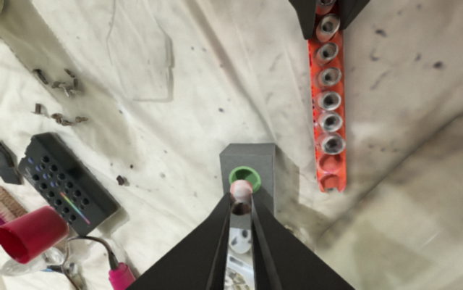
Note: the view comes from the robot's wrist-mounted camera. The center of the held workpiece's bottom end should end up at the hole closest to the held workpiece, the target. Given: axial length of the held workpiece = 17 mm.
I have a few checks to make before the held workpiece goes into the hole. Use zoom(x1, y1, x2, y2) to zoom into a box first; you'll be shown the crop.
zoom(200, 140, 300, 240)
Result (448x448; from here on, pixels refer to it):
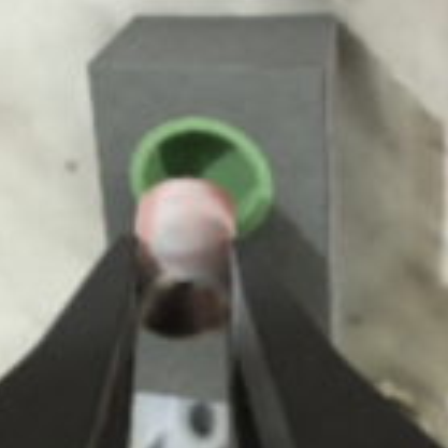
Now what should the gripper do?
Tilt the held workpiece's tail end 17° left and 10° towards the camera, pivoting on its leading end. Then slide it straight in.
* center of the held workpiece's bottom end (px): x=186, y=213
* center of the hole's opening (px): x=199, y=182
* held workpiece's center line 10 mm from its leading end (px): x=185, y=268
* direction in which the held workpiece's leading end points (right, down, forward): [0.05, -0.54, 0.84]
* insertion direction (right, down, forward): [0.27, -0.29, 0.92]
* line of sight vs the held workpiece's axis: 46°
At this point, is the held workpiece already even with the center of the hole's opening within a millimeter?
no
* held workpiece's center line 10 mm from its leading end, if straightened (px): x=169, y=251
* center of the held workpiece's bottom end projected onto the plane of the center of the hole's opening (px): x=199, y=181
